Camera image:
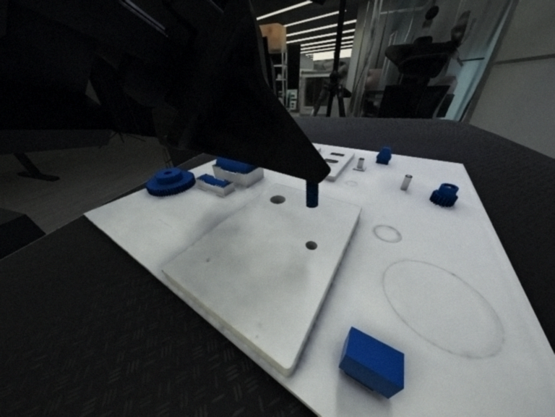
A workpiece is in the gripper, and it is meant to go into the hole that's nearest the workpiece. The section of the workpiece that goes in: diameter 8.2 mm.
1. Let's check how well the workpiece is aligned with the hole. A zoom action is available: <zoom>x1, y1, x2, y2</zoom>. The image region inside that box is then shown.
<zoom>260, 150, 380, 270</zoom>
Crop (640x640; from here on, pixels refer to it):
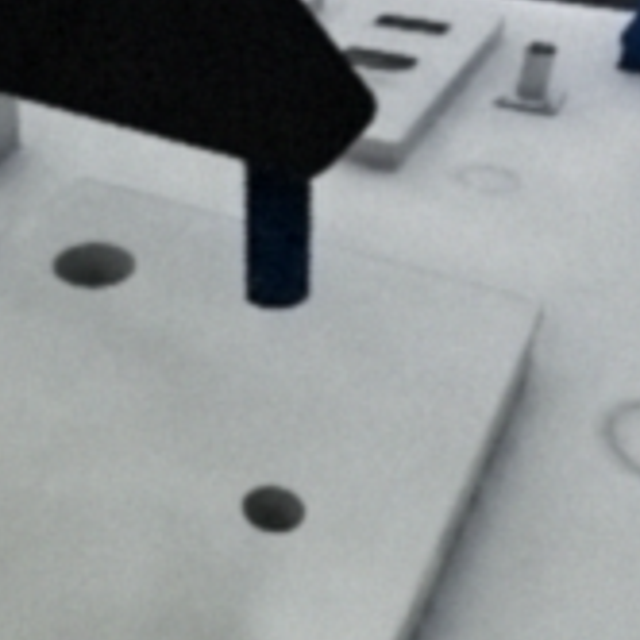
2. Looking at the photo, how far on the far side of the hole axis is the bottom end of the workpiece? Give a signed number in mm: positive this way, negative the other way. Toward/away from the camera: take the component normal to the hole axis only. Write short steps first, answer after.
Bottom at [277, 296], hole at [273, 508]
Gap along the axis ≈ 35.3 mm
Pushed straight in, it lands at [257, 490]
Its miss has a component of 15.2 px to the far side
Scale that way ≈ 4.88 px/mm
Offset = 15.2 / 4.88 = 3.1 mm
Answer: 3.1
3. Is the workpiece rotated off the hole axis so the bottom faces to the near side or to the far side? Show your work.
Bottom at [277, 296]
10 mm back along its center line: [277, 223]
If it were straight, that would be at [284, 229]
The difference has a component of 6.3 px to the far side
At about 4.04 px/mm, that's 6.3 / 4.04 = 1.6 mm
Its upper end leans asin(1.6 / 10) = 9° that way, so its bottom points to the near side
Answer: near side
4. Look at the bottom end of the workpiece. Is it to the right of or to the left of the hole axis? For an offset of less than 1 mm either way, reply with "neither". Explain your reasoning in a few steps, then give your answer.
Bottom at [277, 296], hole at [273, 508]
Gap along the axis ≈ 35.3 mm
Pushed straight in, it lands at [257, 490]
Its miss has a component of 17.9 px left
Scale that way ≈ 6.87 px/mm
Offset = 17.9 / 6.87 = 2.6 mm
Answer: left
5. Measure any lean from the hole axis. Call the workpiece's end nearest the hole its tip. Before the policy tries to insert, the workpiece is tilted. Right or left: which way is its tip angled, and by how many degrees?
Right, 5 degrees
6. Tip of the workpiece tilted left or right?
Right
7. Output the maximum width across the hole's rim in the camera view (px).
63 px
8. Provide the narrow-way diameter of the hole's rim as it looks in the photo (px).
45 px
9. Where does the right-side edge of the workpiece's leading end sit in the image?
[310, 296]
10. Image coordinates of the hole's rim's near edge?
[271, 531]
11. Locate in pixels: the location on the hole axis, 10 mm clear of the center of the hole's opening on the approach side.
[279, 458]
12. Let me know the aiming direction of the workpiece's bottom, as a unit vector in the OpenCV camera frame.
[0.08, 0.90, 0.43]
